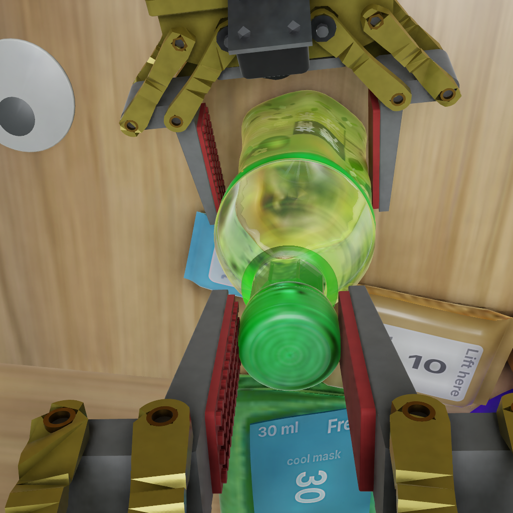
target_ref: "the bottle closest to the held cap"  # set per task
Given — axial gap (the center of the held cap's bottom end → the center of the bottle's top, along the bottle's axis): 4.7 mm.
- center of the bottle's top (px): x=287, y=311
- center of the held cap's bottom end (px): x=288, y=319
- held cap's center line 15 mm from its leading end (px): x=289, y=350
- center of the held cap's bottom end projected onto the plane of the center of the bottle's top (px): x=289, y=311
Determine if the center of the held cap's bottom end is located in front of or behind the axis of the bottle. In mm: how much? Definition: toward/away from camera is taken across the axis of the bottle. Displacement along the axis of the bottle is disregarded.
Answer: behind, 0.1 mm
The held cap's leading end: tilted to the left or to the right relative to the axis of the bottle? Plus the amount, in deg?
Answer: left, 3.7°
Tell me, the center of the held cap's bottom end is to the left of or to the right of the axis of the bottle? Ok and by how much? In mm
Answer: right, 0.7 mm
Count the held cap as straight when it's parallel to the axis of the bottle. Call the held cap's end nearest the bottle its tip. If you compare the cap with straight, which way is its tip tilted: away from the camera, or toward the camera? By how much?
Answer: Toward the camera, 3.2 degrees
